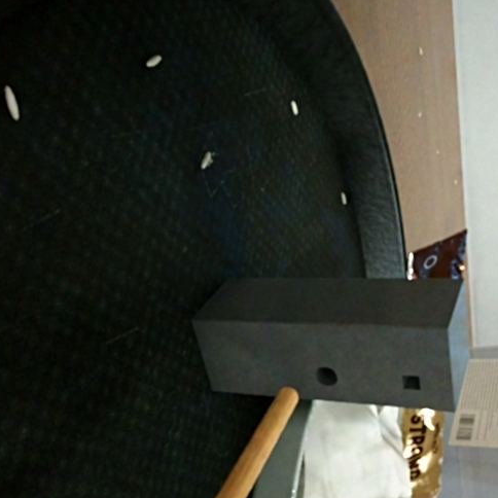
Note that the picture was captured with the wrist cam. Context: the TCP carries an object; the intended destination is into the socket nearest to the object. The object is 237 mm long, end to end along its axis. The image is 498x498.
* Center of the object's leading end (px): (290, 393)
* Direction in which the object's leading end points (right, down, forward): [0.39, -0.51, 0.76]
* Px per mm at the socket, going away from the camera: 2.7
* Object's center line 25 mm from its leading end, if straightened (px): (253, 455)
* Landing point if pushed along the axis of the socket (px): (301, 373)
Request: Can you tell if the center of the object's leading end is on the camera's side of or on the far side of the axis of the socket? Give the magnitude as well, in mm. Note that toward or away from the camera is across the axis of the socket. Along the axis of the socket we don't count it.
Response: Far side, 4 mm
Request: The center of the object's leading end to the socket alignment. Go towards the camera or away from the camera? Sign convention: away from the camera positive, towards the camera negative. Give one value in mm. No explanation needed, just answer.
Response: -4
